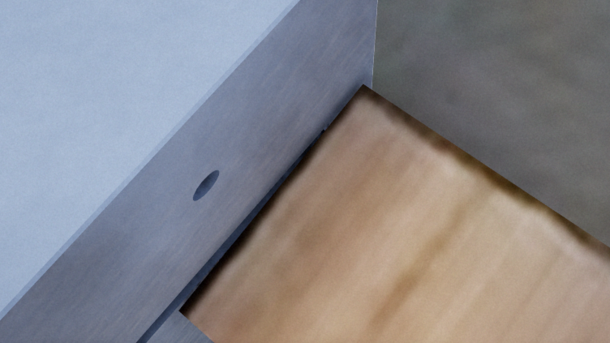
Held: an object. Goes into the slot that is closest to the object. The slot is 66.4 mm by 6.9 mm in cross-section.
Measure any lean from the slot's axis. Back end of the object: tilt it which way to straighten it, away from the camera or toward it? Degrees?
Away from the camera, 14°

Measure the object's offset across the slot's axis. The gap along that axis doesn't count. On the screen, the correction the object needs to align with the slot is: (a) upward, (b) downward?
(b) downward

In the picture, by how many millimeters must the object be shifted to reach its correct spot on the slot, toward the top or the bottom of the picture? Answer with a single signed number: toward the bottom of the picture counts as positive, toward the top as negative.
+13 mm

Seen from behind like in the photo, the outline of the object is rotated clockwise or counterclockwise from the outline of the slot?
counterclockwise

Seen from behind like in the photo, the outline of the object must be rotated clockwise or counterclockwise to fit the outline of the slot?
clockwise
